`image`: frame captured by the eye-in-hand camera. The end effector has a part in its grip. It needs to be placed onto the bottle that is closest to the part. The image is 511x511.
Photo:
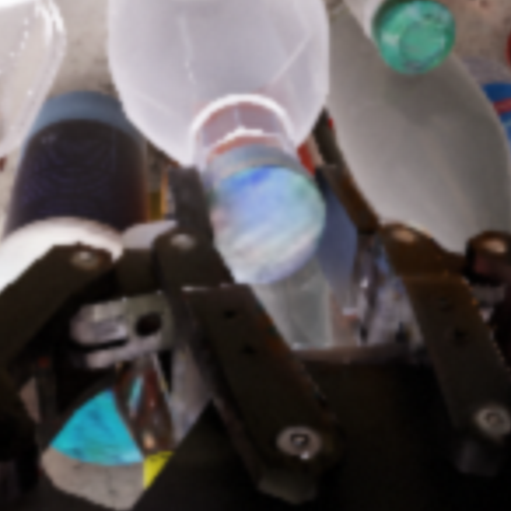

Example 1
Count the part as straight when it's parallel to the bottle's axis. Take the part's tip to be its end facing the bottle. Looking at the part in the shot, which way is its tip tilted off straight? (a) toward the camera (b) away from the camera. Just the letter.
b

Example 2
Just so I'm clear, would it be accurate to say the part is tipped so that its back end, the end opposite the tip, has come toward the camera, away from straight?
Yes

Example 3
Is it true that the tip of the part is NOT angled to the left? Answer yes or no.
no

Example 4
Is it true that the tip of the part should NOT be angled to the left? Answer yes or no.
yes

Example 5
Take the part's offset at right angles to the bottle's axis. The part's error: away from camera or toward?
Away from the camera.
